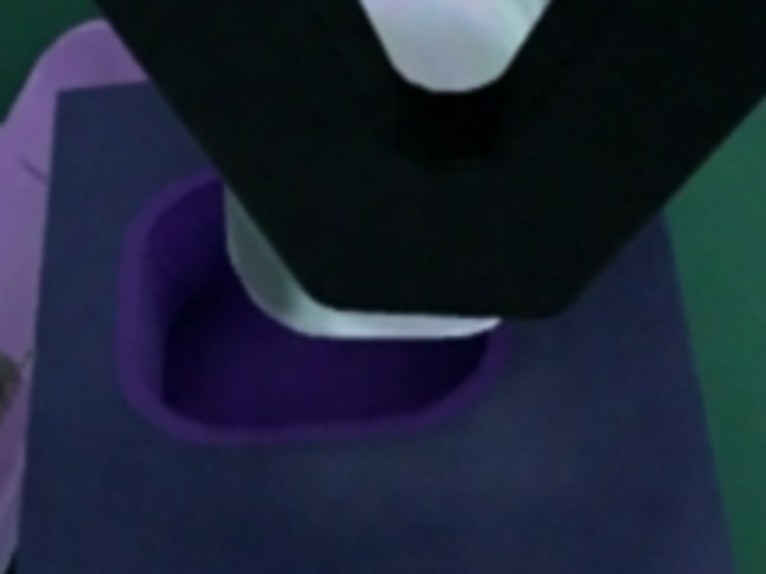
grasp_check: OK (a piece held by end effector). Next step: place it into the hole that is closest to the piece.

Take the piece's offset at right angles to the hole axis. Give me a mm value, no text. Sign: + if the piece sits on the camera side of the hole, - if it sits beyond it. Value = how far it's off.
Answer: 3.7
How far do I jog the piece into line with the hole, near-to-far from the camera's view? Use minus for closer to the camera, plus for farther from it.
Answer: +3.7 mm
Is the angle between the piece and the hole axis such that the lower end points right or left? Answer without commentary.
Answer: Left
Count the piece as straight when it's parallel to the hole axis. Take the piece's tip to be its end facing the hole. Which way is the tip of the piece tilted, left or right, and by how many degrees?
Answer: Left, 7 degrees
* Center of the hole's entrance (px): [309, 288]
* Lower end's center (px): [382, 247]
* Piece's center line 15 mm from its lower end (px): [393, 65]
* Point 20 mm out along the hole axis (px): [273, 62]
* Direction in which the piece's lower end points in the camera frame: [0.06, 0.68, 0.73]
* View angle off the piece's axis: 44°
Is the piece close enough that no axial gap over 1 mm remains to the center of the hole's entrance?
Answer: No
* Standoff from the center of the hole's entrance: 6.8 mm
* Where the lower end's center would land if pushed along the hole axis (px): [390, 318]
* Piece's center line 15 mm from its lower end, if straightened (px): [361, 68]
